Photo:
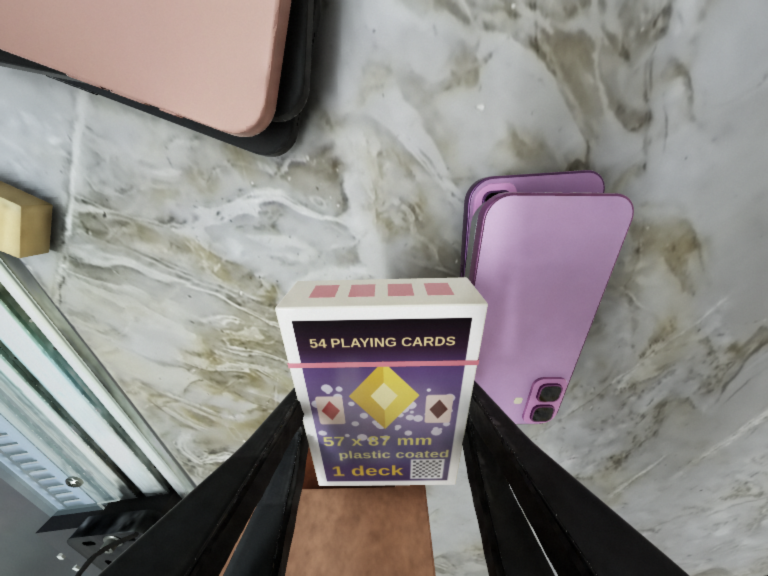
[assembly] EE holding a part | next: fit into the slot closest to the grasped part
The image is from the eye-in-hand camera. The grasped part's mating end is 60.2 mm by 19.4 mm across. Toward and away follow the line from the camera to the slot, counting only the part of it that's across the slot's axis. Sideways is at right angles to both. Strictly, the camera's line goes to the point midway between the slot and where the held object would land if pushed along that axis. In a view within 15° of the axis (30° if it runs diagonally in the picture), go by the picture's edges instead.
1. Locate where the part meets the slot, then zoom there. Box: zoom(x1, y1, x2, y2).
zoom(180, 176, 580, 576)
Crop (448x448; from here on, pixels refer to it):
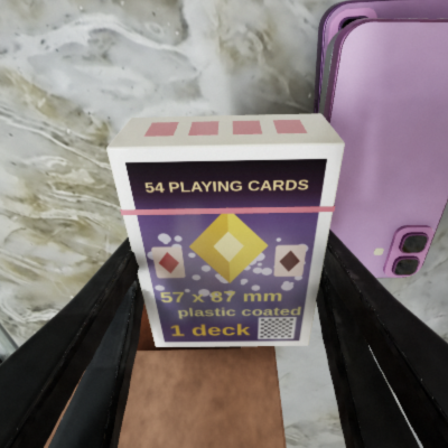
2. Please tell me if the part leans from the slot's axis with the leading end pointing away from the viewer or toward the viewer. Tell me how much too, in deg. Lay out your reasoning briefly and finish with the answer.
If it were straight, the part would be seen about 15° from end-on
It's seen about 29° from end-on
Its rear end leans 29 - 15 = 14° away from the viewer, so its leading end points toward the viewer
=> Toward, 14°
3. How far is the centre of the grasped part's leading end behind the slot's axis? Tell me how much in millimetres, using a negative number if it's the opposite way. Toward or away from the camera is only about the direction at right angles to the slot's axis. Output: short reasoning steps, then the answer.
Leading end at [231, 320], slot at [171, 317]
Gap along the axis ≈ 14.6 mm
Pushed straight in, it lands at [232, 330]
Its miss has a component of 38.4 px toward the viewer
Scale that way ≈ 2.47 px/mm
Offset = 38.4 / 2.47 = 15.5 mm
=> -15.5
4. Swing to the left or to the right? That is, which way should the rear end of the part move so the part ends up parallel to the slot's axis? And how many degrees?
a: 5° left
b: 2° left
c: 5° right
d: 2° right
a
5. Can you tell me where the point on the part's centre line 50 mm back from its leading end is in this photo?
[228, 233]
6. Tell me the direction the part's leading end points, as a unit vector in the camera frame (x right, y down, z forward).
[0.02, 0.91, 0.42]
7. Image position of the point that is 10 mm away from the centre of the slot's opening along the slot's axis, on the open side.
[168, 309]
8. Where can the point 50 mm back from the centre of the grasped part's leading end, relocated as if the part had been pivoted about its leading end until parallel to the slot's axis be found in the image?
[229, 269]
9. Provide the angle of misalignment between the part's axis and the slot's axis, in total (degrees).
14°
